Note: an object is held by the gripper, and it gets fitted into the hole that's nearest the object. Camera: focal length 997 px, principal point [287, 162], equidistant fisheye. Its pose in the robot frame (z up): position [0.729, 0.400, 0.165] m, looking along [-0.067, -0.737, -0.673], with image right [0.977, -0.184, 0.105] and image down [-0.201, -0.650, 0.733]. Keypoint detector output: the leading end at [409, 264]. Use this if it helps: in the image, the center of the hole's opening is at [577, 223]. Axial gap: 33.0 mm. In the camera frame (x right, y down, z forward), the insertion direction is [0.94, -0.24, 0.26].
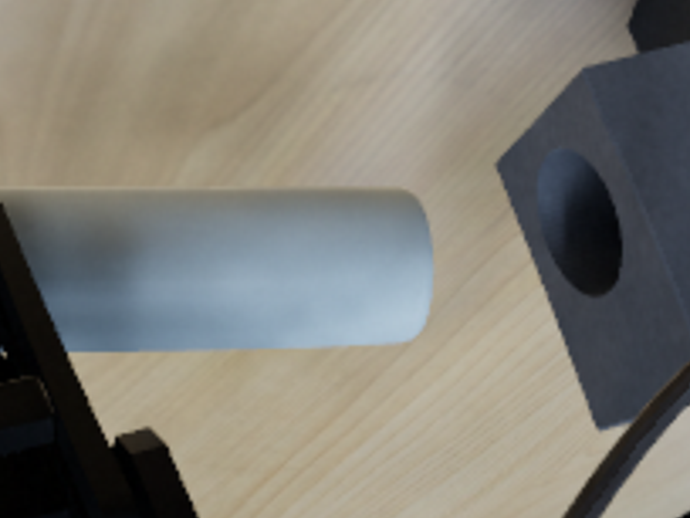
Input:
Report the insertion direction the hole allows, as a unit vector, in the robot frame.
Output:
[0.95, -0.21, -0.25]
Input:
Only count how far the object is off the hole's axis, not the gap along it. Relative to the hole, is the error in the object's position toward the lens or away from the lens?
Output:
Toward the lens
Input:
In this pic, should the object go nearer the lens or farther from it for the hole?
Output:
Farther
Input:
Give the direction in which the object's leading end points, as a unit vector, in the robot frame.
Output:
[0.94, -0.34, -0.04]
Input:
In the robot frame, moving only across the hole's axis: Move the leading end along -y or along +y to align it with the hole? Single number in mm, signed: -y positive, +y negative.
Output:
3.9
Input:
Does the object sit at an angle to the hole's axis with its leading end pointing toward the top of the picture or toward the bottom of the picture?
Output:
Down
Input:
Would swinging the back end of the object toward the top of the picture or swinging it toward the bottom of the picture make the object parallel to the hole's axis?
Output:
Down
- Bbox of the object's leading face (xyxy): [385, 187, 437, 340]
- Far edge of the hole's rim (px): [543, 233]
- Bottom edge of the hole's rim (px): [598, 296]
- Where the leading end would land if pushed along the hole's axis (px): [584, 210]
